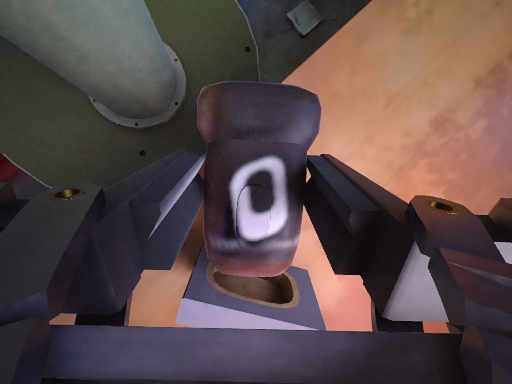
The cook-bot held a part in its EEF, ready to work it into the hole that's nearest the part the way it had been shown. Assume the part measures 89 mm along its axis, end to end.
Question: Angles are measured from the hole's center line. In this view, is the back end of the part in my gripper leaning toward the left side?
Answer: Yes
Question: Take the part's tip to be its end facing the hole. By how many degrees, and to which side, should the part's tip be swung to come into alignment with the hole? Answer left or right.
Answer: 18 degrees, left
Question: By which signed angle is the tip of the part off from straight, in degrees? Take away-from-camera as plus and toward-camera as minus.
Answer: -7°
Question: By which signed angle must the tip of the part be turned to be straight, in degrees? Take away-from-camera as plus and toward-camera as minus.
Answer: +7°
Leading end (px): (249, 269)
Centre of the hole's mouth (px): (254, 278)
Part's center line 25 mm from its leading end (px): (252, 224)
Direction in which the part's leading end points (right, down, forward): [-0.06, 0.98, 0.19]
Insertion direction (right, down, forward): [-0.33, 0.87, 0.36]
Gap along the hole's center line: 5.1 mm
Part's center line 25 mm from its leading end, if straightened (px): (265, 231)
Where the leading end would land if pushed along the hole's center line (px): (246, 276)
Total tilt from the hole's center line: 19°
